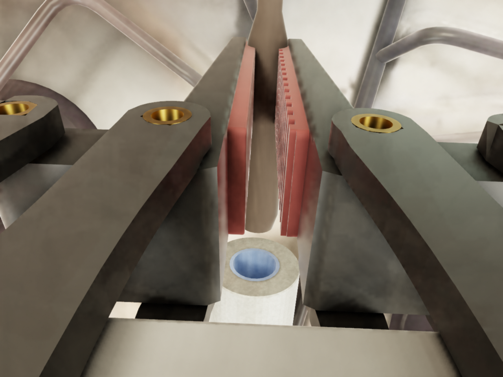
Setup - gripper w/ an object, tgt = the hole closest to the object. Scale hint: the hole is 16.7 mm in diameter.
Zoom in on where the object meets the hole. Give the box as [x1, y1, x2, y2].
[150, 130, 380, 360]
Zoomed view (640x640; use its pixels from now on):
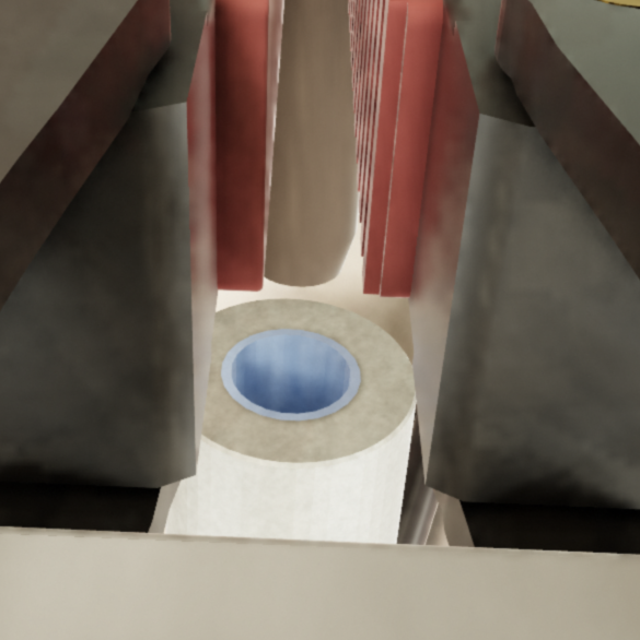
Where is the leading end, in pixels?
[297, 268]
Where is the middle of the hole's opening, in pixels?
[290, 372]
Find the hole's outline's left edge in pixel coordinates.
[230, 368]
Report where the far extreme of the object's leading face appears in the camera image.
[299, 245]
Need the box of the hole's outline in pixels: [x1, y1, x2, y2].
[230, 334, 350, 413]
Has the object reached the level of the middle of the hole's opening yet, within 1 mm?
no
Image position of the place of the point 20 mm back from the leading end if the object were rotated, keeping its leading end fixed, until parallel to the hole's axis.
[305, 136]
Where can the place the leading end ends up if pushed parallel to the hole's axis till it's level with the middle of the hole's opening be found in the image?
[291, 363]
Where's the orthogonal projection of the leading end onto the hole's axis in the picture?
[297, 277]
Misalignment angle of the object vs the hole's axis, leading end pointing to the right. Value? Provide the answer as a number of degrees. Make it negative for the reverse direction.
0
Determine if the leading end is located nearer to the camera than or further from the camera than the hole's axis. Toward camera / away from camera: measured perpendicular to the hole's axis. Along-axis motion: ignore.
further
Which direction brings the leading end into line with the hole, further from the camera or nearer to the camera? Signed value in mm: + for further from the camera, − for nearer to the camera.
-2.0
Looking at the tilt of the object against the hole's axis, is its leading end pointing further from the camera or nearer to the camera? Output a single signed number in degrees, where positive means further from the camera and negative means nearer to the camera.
-2
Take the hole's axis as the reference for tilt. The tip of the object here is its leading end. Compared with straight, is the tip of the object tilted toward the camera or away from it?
The tip is tilted 2° toward the camera.
